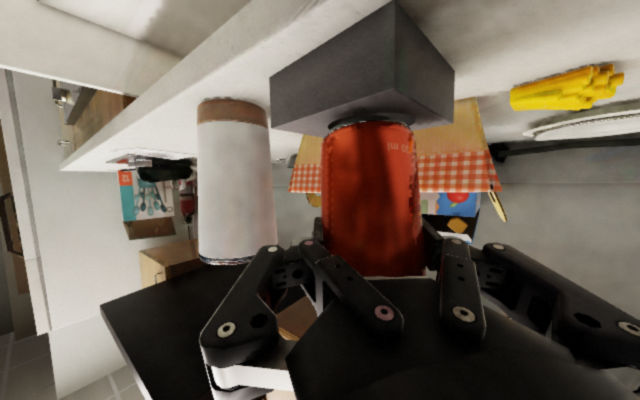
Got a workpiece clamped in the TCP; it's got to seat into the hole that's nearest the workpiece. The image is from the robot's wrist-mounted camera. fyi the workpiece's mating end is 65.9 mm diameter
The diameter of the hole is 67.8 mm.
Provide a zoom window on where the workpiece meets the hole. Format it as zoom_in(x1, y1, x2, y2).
zoom_in(210, 30, 490, 310)
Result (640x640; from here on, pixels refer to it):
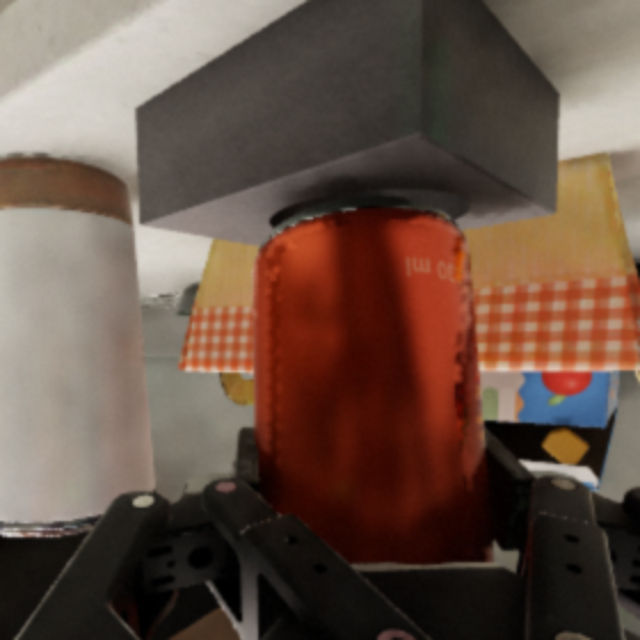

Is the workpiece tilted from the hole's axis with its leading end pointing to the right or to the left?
Left

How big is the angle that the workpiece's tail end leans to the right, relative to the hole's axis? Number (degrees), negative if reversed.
+2.5

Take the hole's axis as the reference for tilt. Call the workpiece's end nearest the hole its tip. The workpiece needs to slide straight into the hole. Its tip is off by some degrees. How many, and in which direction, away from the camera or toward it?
13.2 degrees, away from the camera.

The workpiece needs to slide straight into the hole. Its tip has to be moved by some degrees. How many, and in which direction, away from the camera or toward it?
13.2 degrees, toward the camera.

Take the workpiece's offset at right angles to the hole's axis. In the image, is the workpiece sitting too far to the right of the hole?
No

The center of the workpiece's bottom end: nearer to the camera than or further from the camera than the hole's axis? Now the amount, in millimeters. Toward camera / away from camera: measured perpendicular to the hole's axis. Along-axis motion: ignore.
Hard to tell from this view: somewhere between 24 mm nearer and 10 mm nearer. A closer look or another angle would help.

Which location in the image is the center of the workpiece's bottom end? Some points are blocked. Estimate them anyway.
(354, 236)

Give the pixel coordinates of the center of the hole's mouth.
(365, 218)

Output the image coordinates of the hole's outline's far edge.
(365, 238)

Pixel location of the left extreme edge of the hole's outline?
(270, 225)

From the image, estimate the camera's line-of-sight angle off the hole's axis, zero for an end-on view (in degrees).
76.9°

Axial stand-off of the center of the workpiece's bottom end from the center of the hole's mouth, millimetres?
10 mm

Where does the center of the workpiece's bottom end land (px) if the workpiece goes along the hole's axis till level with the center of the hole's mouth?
(354, 205)
